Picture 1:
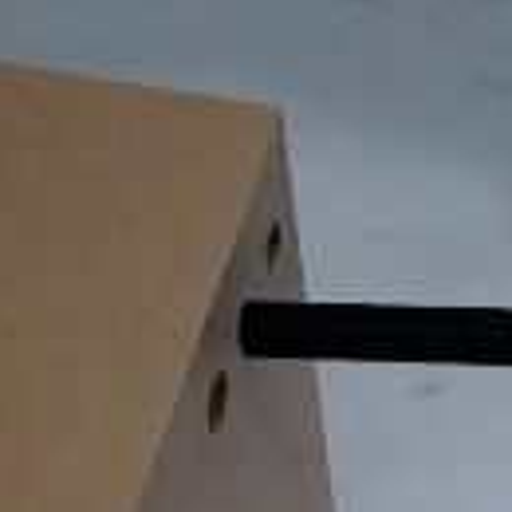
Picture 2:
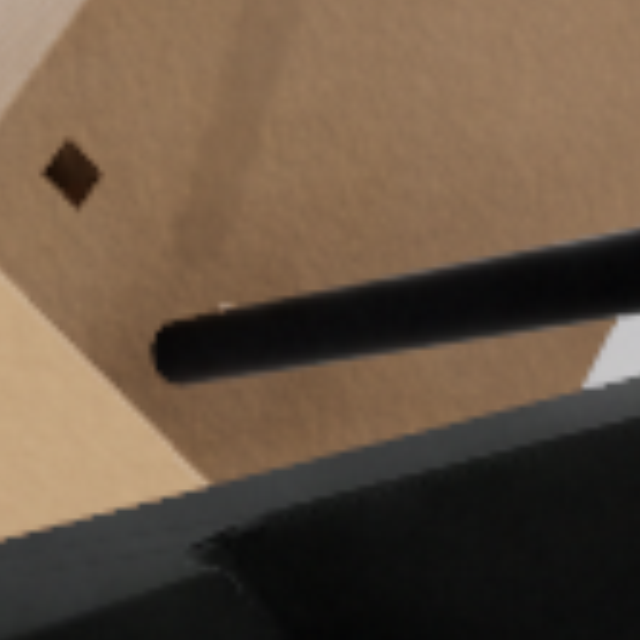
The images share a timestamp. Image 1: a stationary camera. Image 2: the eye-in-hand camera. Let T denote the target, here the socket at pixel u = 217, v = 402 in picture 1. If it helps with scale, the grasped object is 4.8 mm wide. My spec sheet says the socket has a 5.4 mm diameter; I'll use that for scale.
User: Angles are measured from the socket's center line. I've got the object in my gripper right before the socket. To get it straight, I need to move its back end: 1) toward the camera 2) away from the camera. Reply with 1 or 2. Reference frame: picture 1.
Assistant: 2
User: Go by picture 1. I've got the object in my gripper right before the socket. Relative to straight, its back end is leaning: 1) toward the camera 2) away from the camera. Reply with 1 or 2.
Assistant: 1
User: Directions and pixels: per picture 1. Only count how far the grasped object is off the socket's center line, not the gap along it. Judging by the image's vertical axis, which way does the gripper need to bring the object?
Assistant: Down
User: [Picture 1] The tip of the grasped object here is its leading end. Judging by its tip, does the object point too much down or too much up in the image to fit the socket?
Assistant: down
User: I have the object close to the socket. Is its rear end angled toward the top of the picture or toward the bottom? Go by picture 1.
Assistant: Top
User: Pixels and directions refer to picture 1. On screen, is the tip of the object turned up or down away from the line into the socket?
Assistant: down
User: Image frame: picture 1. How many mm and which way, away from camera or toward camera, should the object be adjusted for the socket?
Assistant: 2 mm away from the camera.
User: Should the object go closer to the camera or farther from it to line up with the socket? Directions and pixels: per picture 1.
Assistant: Farther
